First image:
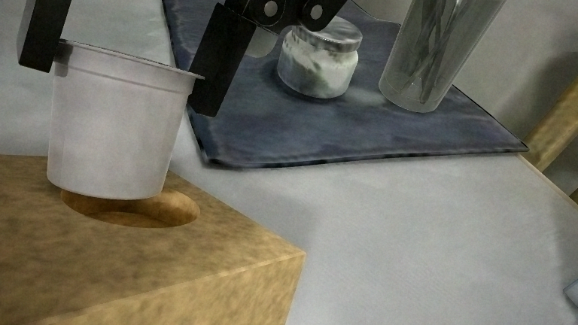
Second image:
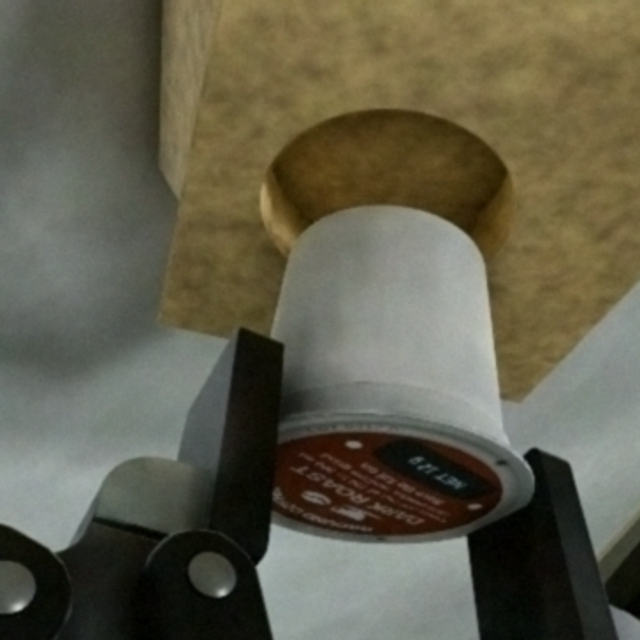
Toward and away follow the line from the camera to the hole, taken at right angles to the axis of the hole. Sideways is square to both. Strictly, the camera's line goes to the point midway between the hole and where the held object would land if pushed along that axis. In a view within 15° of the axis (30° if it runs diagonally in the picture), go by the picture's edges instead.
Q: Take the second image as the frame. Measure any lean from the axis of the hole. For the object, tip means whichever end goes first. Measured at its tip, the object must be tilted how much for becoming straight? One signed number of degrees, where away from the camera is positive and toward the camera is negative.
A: +2°
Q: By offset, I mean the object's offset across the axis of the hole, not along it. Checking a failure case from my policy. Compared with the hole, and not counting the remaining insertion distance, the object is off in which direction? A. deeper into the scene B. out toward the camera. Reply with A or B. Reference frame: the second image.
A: A
